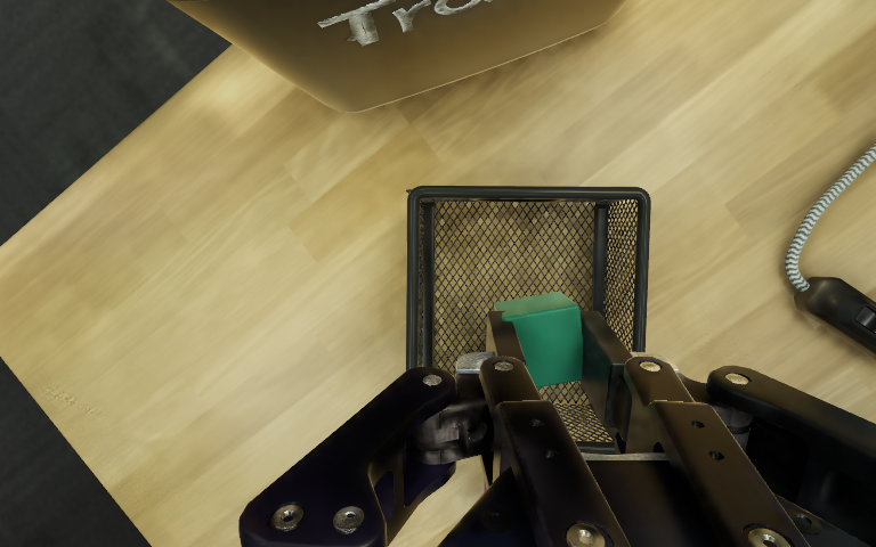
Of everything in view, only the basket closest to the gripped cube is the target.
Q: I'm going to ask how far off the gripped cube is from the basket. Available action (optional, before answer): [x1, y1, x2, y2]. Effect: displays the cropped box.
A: [290, 137, 700, 547]
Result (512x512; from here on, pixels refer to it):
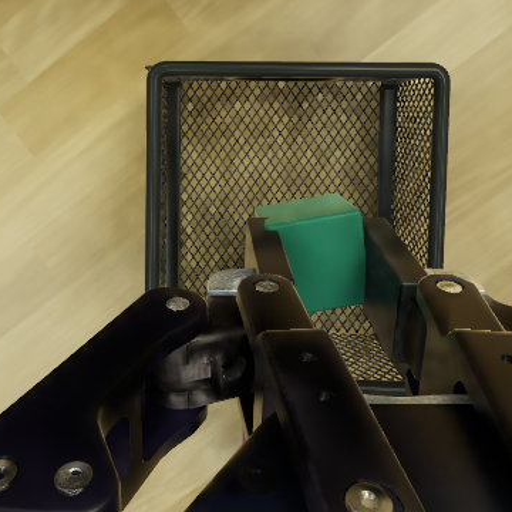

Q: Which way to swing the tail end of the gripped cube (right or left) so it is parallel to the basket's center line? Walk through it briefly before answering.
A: Leading end at (301, 240)
20 mm back along its center line: (314, 260)
If it were straight, that would be at (310, 254)
The difference has a component of 4.3 px right
At about 3.75 px/mm, that's 4.3 / 3.75 = 1.1 mm
Its tail end leans asin(1.1 / 20) = 3° that way, so its leading end points left
=> left

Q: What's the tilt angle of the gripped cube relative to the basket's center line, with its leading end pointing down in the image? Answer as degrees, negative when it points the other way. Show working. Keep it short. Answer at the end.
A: Leading end at (301, 240)
20 mm back along its center line: (314, 260)
If it were straight, that would be at (310, 254)
The difference has a component of 6.3 px down in the image
At about 3.66 px/mm, that's 6.3 / 3.66 = 1.7 mm
Its tail end leans asin(1.7 / 20) = 5° that way, so its leading end points up in the image
=> -5

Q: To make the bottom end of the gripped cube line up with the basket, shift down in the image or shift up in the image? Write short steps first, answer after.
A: Leading end at (301, 240), basket at (292, 230)
Gap along the axis ≈ 21.2 mm
Pushed straight in, it lands at (293, 228)
Its miss has a component of 2.2 px up in the image
Scale that way ≈ 2.94 px/mm
Offset = 2.2 / 2.94 = 0.7 mm
=> down

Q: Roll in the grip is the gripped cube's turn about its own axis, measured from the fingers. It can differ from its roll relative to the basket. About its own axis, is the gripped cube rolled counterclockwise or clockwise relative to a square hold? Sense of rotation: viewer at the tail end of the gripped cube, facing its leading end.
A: counterclockwise

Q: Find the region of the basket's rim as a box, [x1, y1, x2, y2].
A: [157, 74, 437, 385]

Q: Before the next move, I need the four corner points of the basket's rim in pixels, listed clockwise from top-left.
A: (158, 74), (437, 75), (425, 385), (157, 376)

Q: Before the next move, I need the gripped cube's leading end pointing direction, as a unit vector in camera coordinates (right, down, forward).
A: [0.01, -0.16, 0.99]
